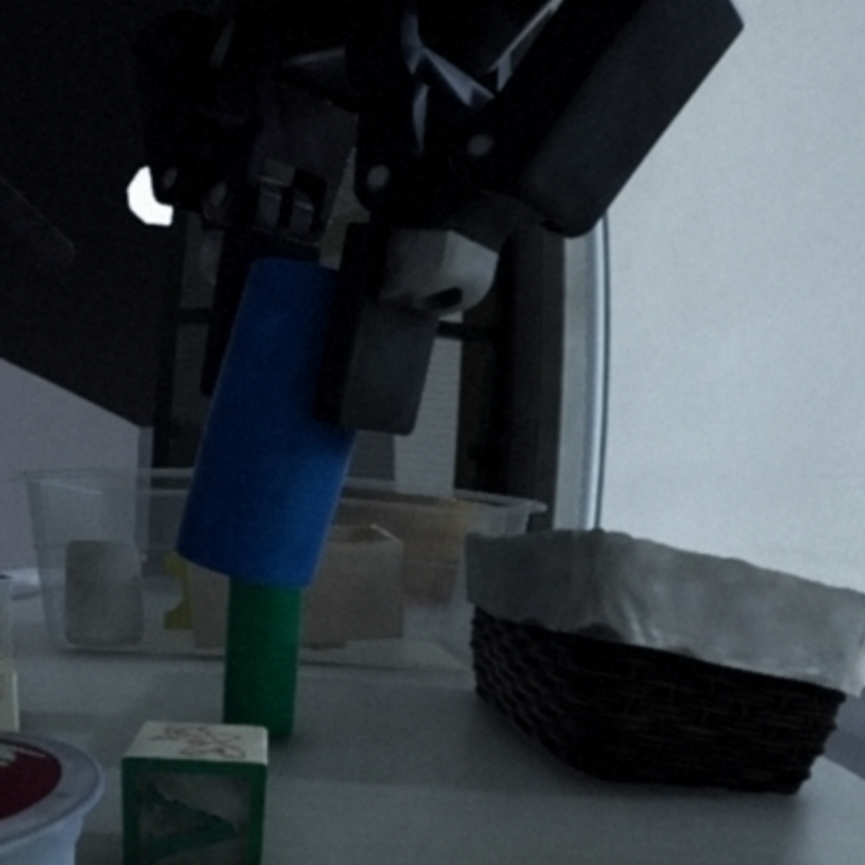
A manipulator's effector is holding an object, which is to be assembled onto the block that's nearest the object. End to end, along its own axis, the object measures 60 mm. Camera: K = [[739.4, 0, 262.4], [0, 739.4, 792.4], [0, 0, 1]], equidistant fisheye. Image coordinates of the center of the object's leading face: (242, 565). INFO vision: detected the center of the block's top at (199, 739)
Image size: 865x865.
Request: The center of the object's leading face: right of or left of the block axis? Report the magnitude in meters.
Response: 0.0074 m right
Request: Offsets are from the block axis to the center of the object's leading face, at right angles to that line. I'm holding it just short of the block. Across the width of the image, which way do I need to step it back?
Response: To the left.
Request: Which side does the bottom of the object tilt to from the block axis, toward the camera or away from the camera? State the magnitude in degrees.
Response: 10° away
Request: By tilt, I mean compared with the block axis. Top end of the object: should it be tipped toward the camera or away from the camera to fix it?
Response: away
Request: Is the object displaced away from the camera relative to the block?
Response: No
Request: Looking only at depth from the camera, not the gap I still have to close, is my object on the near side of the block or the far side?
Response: It's on the near side.
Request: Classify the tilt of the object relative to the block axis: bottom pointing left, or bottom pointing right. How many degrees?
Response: 12° left
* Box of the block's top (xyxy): [120, 720, 268, 763]
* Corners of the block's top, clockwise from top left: (143, 720), (267, 726), (268, 763), (120, 755)
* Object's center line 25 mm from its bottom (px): (275, 447)
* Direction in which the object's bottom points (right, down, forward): [-0.26, 0.85, 0.46]
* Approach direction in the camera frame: [-0.06, 0.94, 0.33]
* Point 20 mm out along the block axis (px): (203, 650)
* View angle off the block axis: 74°
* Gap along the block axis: 0.0388 m
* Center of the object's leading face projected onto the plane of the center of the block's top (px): (233, 748)
